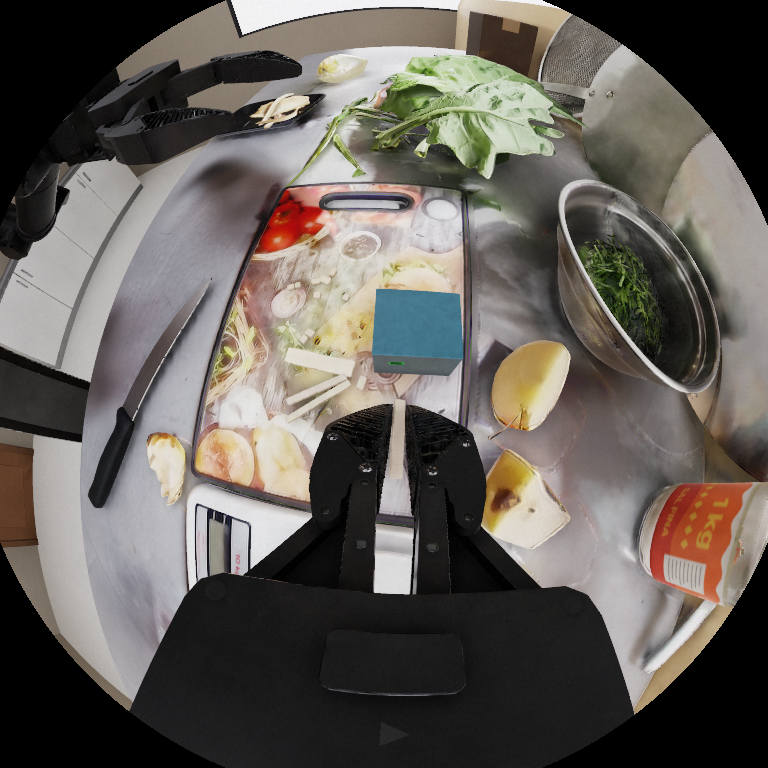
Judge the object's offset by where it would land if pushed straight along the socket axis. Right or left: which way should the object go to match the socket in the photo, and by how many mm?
Left, 3 mm
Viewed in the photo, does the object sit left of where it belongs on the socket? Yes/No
No
